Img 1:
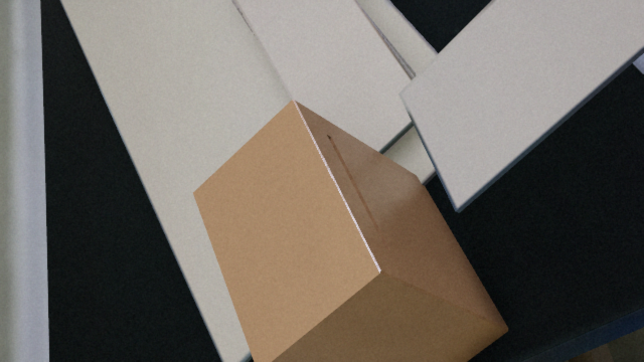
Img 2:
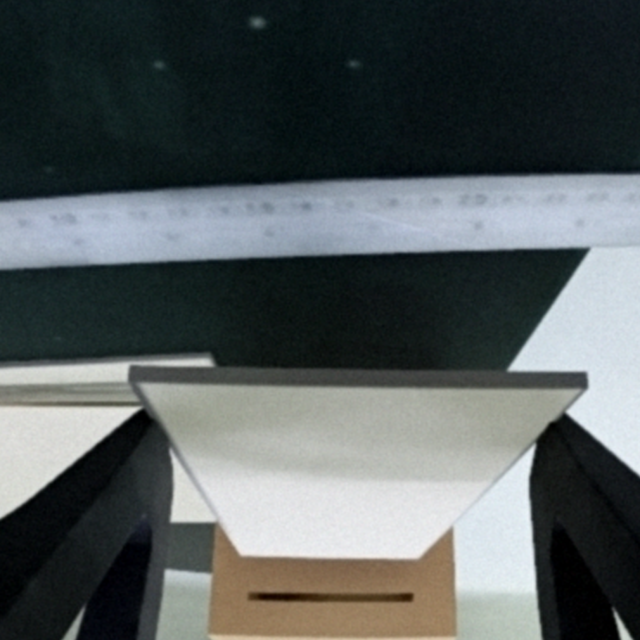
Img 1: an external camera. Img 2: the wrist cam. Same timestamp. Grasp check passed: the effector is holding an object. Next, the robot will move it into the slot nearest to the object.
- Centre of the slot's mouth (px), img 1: [357, 189]
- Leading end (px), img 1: [426, 151]
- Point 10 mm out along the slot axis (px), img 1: [379, 170]
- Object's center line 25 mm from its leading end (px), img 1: [481, 99]
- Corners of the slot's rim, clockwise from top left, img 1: [326, 134], [331, 137], [391, 251], [386, 248]
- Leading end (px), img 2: [329, 554]
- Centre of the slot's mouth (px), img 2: [330, 597]
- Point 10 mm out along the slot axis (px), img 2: [328, 590]
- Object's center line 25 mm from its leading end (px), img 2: [331, 543]
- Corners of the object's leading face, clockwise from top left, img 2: [241, 549], [418, 552], [418, 559], [241, 555]
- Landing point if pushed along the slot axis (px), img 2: [333, 576]
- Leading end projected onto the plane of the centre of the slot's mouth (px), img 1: [370, 198]

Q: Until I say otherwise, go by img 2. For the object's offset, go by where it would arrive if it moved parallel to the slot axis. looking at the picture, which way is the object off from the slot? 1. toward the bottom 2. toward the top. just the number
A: 2

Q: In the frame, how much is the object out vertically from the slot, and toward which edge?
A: 7.1 mm, toward the top edge

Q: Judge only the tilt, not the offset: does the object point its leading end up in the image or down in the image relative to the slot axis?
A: Up

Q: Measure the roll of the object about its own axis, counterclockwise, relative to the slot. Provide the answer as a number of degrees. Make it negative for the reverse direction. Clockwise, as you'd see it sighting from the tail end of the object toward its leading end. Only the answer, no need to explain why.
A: 0

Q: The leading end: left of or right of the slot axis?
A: Right

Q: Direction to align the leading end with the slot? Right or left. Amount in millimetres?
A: 1.1 mm left

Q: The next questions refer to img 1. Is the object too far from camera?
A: Yes

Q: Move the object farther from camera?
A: No
